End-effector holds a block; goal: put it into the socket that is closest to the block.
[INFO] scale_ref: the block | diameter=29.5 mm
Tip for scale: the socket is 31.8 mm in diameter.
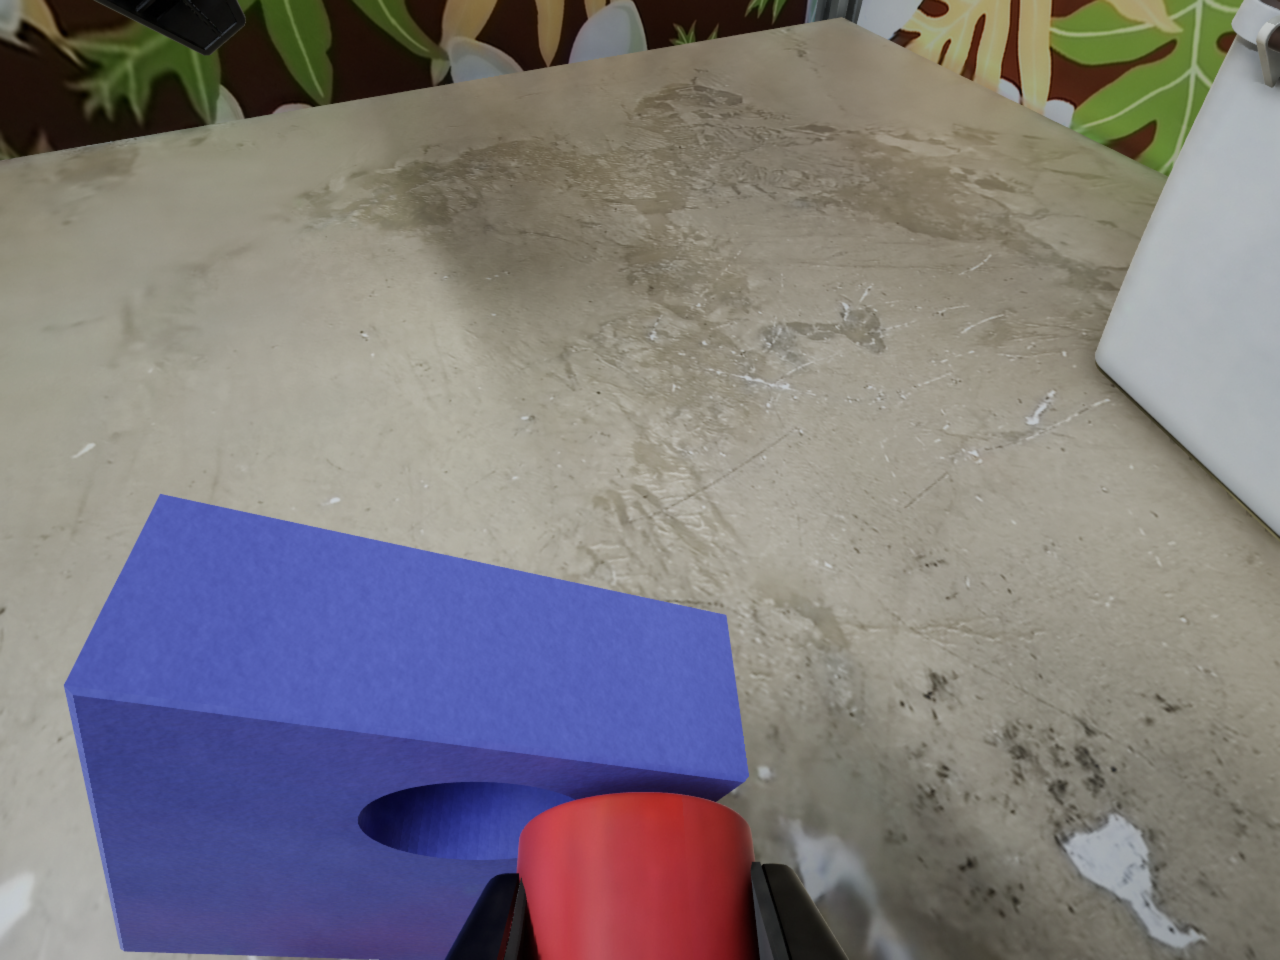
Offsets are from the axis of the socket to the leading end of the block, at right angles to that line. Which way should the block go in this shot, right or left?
It should go left.
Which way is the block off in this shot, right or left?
It's off to the right.
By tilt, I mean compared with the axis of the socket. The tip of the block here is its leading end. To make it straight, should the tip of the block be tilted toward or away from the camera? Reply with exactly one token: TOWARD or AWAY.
TOWARD
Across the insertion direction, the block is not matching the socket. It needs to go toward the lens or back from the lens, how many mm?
Back from the lens, 8 mm.
